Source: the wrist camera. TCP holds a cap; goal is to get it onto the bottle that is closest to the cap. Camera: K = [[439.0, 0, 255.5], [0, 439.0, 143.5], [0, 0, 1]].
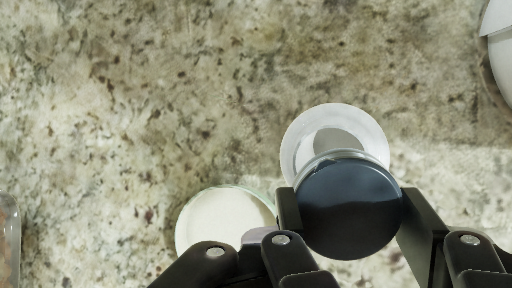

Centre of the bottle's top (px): [330, 163]
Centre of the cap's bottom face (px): [342, 197]
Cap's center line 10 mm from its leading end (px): [346, 208]
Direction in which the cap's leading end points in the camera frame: [0.03, -0.27, 0.96]
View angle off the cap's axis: 24°
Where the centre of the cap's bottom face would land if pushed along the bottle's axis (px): [342, 192]

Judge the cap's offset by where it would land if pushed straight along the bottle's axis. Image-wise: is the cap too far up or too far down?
Too far down

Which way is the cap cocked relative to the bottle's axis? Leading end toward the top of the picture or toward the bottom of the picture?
Up

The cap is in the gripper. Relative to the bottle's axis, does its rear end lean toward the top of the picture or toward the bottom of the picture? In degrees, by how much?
Down, 12°

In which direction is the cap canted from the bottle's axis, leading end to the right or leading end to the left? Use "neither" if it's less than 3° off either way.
Left

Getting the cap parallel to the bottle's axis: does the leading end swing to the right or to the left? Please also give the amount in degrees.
Right, 10°
